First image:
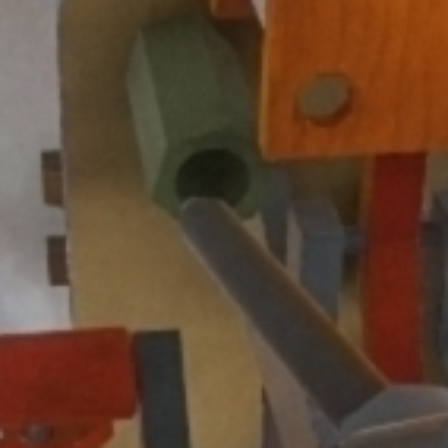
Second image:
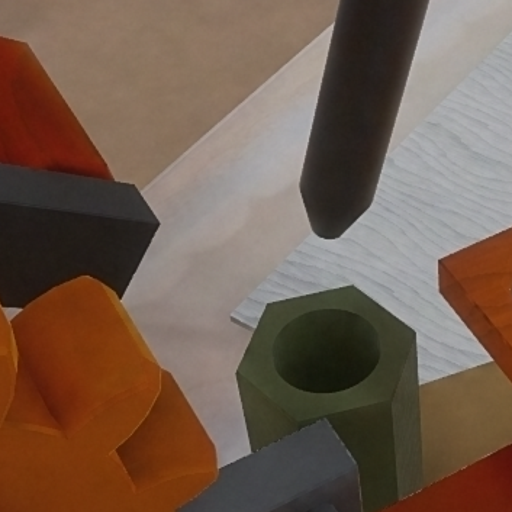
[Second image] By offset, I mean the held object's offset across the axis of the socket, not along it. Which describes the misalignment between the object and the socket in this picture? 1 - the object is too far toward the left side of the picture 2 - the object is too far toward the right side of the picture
2

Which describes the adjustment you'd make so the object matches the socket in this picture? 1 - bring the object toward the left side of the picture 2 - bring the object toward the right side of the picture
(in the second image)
1

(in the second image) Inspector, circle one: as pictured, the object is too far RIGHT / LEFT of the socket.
Right

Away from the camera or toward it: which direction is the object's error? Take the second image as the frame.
Away from the camera.

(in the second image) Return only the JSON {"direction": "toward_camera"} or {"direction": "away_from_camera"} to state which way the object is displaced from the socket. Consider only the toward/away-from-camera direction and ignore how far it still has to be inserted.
{"direction": "away_from_camera"}

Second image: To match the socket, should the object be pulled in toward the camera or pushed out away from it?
Pulled in

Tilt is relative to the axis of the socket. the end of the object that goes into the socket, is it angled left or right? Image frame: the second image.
left

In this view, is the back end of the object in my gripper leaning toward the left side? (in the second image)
No

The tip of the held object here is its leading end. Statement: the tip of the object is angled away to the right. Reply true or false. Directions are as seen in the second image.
false

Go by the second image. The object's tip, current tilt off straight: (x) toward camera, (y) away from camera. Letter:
y

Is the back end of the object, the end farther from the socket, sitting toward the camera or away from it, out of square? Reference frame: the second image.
Toward the camera
